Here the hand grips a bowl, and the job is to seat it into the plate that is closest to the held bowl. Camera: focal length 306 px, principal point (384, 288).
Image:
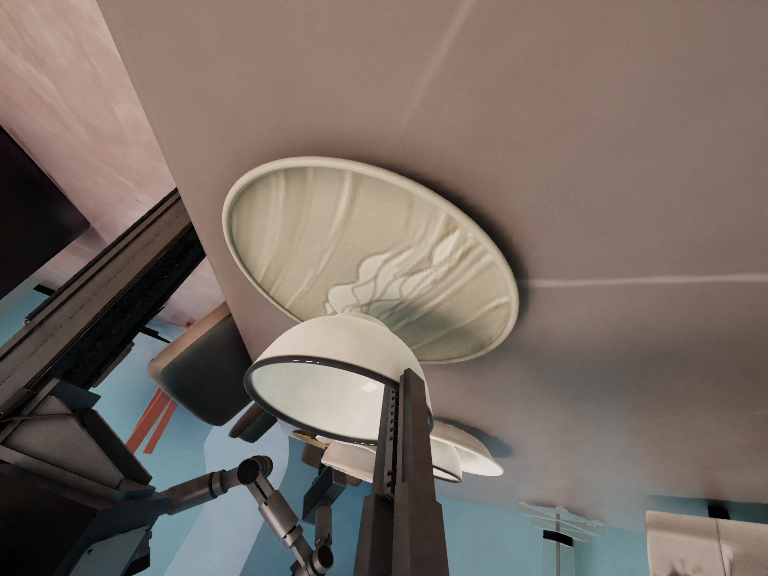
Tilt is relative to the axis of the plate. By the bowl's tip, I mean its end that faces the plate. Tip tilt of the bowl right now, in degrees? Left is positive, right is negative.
+5°

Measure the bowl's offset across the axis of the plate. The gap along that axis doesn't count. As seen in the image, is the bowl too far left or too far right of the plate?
Too far right

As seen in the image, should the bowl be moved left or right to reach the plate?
Left

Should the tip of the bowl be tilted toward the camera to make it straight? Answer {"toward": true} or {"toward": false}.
{"toward": true}

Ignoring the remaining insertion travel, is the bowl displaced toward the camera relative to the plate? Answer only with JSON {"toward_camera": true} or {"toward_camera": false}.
{"toward_camera": false}
